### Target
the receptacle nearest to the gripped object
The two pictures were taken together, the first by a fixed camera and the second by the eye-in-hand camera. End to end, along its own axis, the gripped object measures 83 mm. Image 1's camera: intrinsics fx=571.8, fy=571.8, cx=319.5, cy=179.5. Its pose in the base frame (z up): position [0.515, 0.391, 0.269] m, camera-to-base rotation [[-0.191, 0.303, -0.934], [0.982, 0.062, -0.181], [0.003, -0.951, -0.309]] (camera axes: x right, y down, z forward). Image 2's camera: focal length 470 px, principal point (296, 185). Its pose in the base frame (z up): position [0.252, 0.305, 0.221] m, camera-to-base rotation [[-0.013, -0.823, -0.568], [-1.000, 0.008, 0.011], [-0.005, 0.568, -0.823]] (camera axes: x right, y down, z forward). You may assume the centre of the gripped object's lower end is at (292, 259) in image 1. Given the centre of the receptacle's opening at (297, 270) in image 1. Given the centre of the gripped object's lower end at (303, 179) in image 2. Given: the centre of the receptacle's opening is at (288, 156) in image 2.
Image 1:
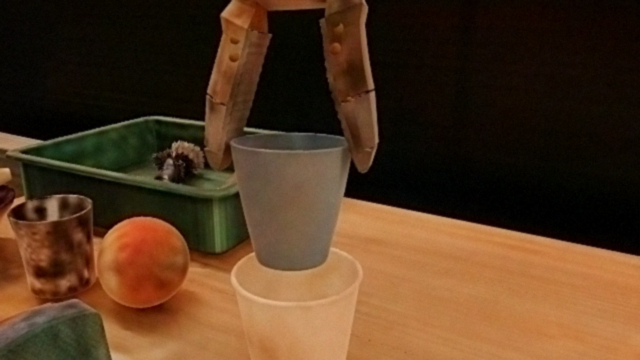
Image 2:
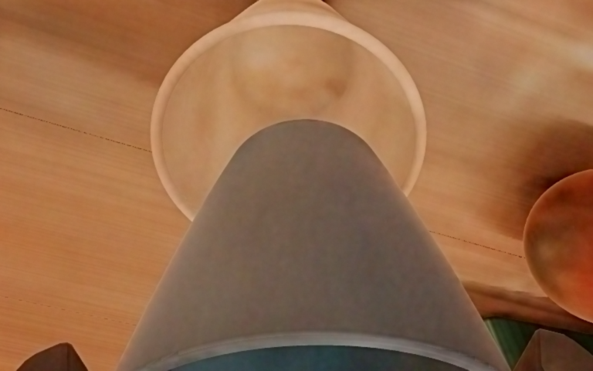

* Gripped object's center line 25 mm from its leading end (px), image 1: (292, 224)
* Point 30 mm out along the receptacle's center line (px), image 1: (296, 229)
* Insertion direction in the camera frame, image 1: [0.00, 0.95, 0.31]
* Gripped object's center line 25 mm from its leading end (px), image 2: (305, 236)
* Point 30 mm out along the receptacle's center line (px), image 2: (285, 213)
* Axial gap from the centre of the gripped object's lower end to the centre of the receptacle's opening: 4.6 mm
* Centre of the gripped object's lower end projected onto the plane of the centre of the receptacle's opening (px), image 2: (303, 172)
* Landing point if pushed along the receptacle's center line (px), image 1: (292, 265)

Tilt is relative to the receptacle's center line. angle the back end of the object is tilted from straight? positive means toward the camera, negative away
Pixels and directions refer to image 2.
-6°

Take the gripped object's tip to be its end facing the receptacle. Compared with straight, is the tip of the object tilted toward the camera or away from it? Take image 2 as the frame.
The tip is tilted 6° toward the camera.

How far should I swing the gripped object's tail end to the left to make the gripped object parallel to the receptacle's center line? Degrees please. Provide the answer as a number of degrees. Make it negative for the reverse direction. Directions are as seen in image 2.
+1

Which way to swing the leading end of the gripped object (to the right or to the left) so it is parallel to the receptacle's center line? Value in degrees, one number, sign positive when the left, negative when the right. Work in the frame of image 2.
-1

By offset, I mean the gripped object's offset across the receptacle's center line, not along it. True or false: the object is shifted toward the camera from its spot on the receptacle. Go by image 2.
False

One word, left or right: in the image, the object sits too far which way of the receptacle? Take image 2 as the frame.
right

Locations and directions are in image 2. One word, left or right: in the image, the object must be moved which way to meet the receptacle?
left
